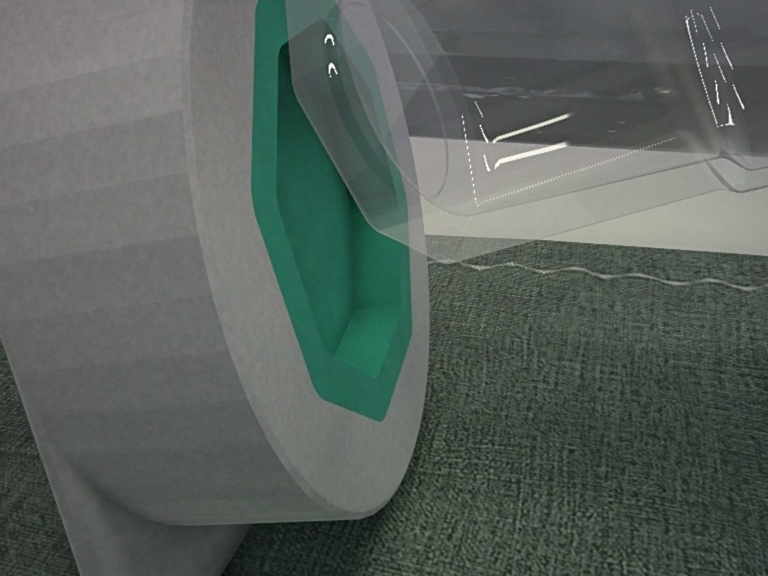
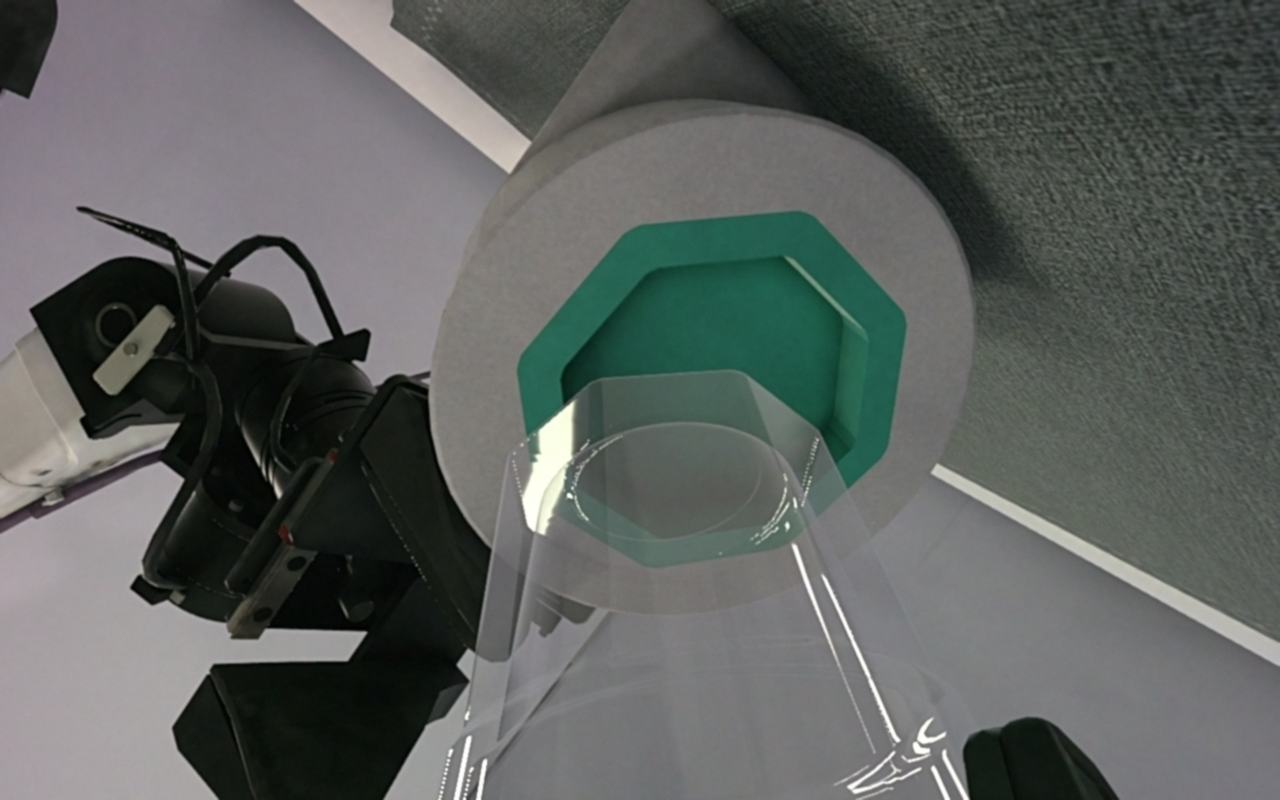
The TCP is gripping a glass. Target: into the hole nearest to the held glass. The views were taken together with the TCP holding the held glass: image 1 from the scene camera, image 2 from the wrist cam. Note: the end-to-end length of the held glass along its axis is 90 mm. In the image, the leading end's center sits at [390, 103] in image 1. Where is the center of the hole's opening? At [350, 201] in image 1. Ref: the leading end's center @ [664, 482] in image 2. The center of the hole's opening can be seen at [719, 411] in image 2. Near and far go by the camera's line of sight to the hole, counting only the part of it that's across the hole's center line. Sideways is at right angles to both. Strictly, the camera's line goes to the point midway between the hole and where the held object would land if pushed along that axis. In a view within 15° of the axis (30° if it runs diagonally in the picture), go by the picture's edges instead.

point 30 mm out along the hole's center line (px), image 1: [497, 177]
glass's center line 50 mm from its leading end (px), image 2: [701, 736]
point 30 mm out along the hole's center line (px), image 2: [765, 488]
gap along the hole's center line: 11.8 mm
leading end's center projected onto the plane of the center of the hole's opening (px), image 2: [653, 453]
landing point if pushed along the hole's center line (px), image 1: [334, 114]
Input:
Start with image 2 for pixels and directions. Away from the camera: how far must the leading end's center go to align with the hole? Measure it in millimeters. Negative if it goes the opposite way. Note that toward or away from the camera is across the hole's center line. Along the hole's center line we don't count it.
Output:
-2.6
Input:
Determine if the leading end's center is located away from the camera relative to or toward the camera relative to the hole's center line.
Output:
away
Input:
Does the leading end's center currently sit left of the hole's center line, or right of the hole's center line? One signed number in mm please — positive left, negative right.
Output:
+17.2
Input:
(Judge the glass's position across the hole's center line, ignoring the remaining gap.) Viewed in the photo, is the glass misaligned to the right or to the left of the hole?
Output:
Left
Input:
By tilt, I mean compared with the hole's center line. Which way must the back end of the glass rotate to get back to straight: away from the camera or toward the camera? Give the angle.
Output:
Toward the camera, 13°
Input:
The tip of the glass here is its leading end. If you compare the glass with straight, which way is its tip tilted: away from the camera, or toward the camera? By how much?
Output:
Toward the camera, 13 degrees
